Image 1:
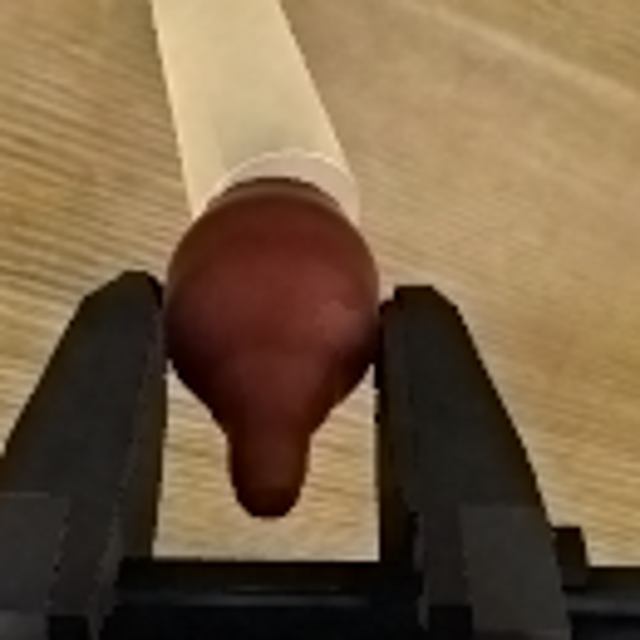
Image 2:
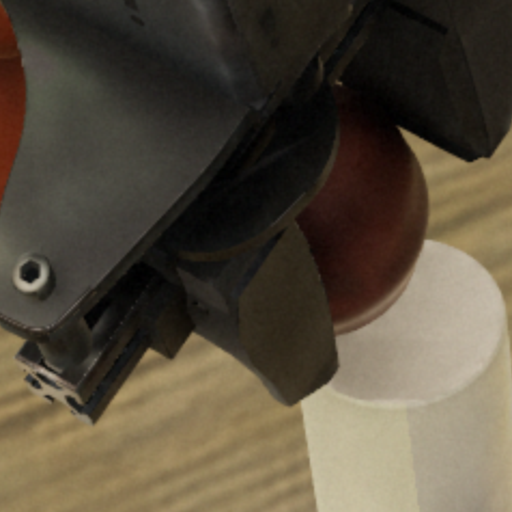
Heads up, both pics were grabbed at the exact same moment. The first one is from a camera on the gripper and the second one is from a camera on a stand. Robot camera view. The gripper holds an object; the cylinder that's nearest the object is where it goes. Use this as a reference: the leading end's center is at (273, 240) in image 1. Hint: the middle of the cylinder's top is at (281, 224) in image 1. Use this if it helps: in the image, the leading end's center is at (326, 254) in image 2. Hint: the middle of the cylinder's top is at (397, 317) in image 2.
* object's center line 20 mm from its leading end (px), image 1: (271, 338)
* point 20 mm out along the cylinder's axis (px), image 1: (307, 309)
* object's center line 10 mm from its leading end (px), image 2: (310, 218)
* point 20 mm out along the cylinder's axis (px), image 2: (386, 223)
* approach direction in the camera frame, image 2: [0.09, 0.64, 0.76]
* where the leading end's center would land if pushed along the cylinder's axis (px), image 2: (334, 312)
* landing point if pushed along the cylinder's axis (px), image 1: (259, 190)

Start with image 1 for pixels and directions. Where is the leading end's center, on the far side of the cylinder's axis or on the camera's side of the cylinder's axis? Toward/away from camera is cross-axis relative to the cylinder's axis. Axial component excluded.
camera's side

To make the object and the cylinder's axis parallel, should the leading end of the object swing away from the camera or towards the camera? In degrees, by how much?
3 degrees towards

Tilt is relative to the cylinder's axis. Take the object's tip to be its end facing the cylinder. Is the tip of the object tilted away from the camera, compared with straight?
Yes

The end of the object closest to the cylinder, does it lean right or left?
It leans right.

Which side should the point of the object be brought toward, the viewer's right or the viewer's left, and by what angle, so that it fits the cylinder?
The viewer's left, 12°

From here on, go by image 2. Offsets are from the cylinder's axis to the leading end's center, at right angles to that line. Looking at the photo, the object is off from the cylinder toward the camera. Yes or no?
No

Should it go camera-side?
Yes.

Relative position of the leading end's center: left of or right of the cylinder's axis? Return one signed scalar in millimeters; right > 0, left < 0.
-8

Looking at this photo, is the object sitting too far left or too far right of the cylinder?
It's sitting too far left.
